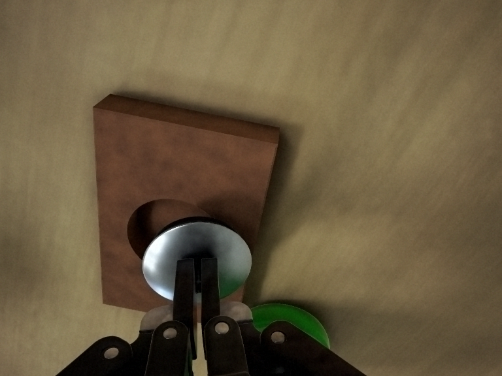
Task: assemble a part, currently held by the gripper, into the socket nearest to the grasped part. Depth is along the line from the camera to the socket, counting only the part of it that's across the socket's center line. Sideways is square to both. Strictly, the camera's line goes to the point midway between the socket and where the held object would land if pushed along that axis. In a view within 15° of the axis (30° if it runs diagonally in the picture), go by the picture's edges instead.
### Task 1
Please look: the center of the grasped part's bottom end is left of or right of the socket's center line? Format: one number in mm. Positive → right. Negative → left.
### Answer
13.1
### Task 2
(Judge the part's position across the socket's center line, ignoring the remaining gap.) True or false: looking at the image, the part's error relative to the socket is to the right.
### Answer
True
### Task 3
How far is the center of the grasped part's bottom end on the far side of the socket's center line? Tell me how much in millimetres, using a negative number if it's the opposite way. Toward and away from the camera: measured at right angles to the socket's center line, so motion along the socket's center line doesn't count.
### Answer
-10.2
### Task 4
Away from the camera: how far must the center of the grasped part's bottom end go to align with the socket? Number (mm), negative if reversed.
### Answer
10.2
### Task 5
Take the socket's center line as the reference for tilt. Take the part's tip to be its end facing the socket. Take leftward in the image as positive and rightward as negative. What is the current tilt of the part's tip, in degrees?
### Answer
13°
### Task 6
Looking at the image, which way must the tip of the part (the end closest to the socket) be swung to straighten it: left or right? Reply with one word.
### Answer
right
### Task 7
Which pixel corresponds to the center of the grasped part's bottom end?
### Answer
[197, 254]
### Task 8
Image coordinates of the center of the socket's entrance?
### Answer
[175, 240]
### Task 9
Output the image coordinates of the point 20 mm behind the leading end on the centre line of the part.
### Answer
[198, 284]
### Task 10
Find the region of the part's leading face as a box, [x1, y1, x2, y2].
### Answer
[149, 215, 244, 288]
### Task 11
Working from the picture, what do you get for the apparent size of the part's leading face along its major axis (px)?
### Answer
96 px
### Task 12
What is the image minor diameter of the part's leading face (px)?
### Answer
72 px
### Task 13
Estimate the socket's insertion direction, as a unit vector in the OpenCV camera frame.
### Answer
[0.10, -0.52, 0.85]
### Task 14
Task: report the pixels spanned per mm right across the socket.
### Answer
1.9
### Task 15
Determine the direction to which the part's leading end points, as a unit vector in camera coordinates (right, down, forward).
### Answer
[-0.13, -0.52, 0.84]
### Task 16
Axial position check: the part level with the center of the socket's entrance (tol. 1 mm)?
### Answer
no
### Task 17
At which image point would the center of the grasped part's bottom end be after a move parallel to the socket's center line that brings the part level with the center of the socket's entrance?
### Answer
[204, 234]
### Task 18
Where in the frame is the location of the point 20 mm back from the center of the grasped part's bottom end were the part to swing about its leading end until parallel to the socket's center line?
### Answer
[187, 284]
